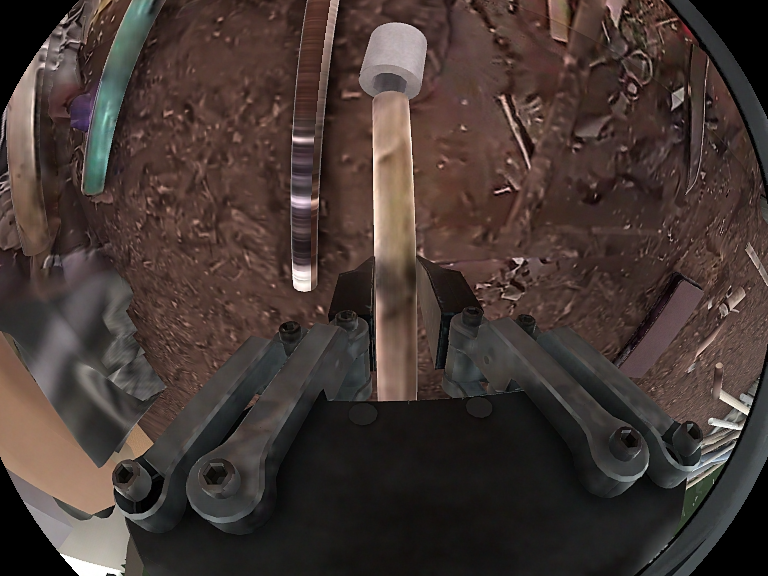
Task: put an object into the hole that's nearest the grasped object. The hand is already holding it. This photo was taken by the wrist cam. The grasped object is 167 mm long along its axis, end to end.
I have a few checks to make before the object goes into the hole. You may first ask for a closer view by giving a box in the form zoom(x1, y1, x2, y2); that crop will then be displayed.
zoom(290, 10, 500, 220)
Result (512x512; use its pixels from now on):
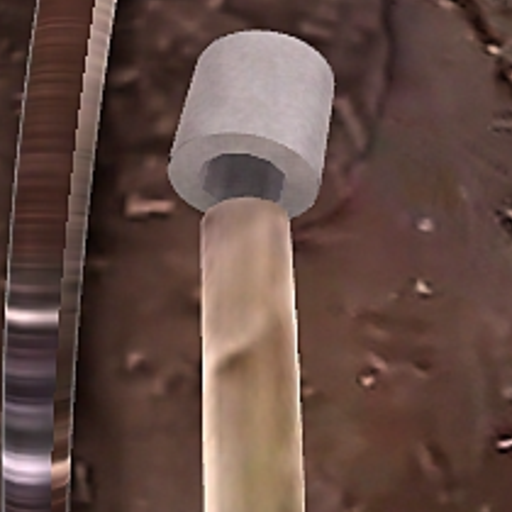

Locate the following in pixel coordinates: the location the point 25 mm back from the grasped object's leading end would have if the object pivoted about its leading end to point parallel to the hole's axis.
(227, 319)

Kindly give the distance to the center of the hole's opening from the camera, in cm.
16.4 cm

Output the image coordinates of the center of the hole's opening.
(242, 181)

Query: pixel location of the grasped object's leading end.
(245, 222)

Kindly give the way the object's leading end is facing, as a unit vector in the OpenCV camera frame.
[-0.02, -1.00, -0.02]

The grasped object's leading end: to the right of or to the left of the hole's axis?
Right

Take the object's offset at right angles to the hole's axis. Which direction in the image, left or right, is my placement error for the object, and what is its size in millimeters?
Right, 2 mm

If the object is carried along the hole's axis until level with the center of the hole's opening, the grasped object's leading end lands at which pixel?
(253, 183)

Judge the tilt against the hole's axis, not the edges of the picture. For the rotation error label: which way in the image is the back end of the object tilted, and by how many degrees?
Right, 10°

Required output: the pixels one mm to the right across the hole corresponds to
4.7
